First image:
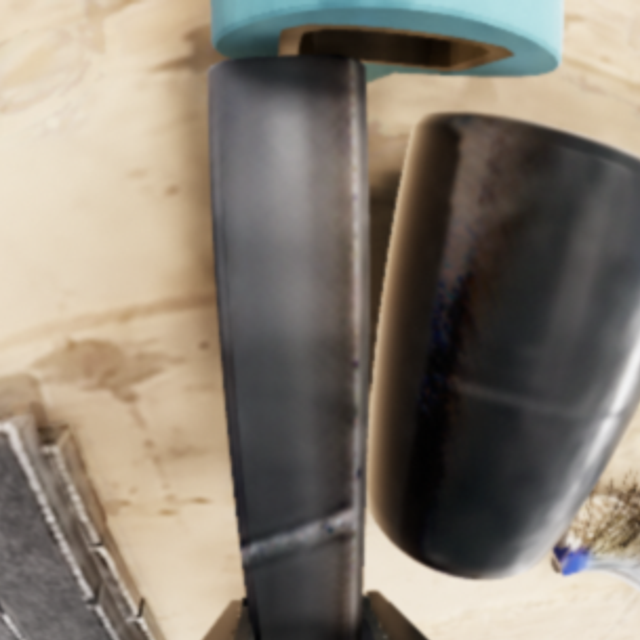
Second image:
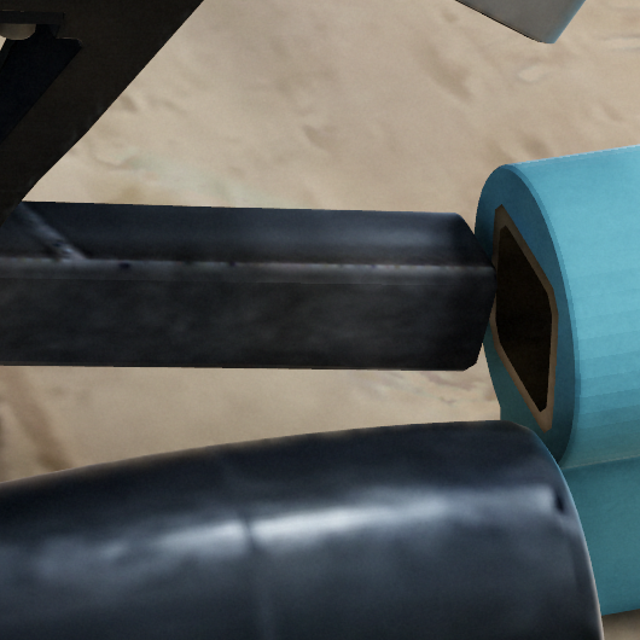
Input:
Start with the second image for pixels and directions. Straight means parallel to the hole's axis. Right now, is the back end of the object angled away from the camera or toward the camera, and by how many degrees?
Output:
Toward the camera, 7.1 degrees
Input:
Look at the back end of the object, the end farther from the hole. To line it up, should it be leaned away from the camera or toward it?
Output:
Away
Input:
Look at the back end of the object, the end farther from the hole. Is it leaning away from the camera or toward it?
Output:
Toward it
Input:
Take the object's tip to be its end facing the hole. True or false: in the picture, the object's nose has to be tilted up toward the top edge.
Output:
True
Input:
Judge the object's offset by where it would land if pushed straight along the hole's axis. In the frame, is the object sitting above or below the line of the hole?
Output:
Above
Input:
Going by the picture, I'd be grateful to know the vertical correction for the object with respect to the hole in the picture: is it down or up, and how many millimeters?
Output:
Down, 5.1 mm
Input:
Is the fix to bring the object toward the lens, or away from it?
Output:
Toward the lens, 12.3 mm.
